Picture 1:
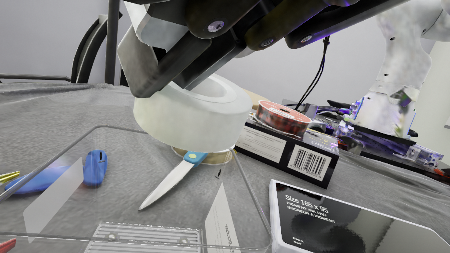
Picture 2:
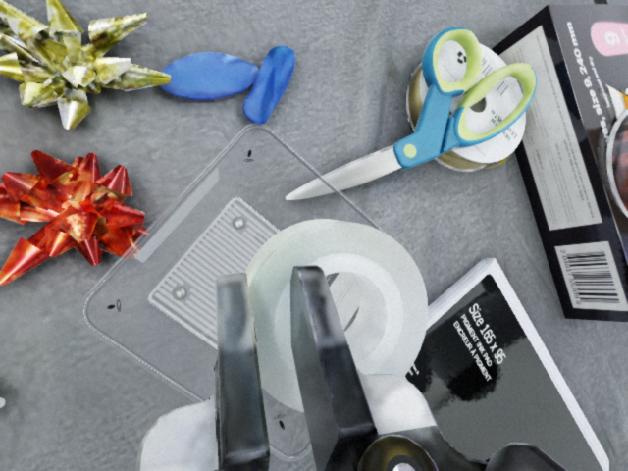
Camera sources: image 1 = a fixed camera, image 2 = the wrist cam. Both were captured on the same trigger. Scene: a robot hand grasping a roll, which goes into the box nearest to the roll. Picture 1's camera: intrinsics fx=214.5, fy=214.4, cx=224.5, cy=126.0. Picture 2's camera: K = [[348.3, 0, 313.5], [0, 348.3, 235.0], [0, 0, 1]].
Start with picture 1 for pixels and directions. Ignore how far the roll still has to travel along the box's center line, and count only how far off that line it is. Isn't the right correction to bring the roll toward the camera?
Yes

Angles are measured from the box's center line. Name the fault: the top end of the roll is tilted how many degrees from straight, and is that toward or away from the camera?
13 degrees toward the camera

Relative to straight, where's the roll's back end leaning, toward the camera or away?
It's leaning toward the camera.

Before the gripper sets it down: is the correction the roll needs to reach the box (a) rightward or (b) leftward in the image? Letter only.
b

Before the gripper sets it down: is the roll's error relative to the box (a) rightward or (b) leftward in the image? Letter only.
a

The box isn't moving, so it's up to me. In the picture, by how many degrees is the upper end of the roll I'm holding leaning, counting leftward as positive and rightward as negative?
-3°
